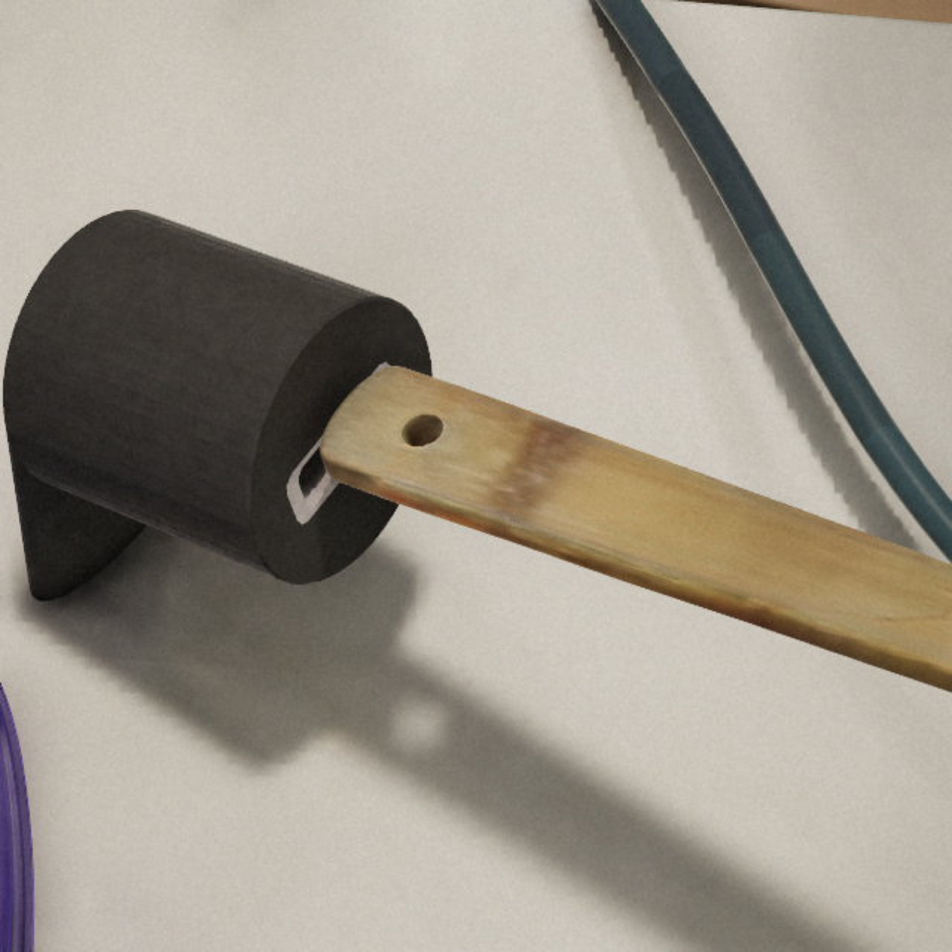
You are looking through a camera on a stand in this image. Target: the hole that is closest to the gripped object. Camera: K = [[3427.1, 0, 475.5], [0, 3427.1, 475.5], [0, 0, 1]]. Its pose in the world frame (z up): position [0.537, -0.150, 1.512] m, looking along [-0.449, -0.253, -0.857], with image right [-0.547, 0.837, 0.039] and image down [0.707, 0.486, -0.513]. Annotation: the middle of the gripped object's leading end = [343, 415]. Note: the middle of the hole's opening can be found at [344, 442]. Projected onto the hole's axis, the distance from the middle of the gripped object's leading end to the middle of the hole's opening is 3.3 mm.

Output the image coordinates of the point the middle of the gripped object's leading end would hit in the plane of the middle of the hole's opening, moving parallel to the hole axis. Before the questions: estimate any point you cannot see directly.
[329, 409]
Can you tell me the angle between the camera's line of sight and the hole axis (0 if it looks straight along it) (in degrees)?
58
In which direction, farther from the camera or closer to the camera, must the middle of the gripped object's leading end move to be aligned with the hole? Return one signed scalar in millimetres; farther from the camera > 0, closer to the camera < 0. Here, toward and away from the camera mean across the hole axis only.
8.8
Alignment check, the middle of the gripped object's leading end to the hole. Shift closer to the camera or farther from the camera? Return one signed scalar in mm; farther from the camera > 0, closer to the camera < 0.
8.8
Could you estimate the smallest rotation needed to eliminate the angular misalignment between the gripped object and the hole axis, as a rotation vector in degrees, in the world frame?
[-1, 0, 0]
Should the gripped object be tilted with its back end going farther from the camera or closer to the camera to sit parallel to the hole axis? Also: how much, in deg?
1° farther
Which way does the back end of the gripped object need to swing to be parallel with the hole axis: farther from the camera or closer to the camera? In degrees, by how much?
1° farther
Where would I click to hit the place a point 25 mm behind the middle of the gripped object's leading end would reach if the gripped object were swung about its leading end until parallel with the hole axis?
[453, 456]
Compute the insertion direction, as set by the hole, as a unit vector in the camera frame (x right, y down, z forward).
[-0.81, -0.31, 0.50]
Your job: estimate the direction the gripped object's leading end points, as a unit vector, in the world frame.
[0.01, -0.95, -0.32]
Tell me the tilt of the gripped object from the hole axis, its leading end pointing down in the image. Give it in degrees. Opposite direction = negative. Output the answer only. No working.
1
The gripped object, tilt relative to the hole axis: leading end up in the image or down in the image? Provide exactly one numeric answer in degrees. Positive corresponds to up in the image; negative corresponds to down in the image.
-1
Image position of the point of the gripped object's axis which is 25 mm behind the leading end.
[453, 454]
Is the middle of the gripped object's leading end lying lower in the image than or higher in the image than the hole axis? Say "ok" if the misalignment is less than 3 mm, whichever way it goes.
Higher
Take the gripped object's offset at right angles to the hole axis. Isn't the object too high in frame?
Yes
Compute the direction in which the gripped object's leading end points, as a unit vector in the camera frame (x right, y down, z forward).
[-0.81, -0.29, 0.51]
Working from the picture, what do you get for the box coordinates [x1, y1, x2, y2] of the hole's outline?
[295, 372, 391, 512]
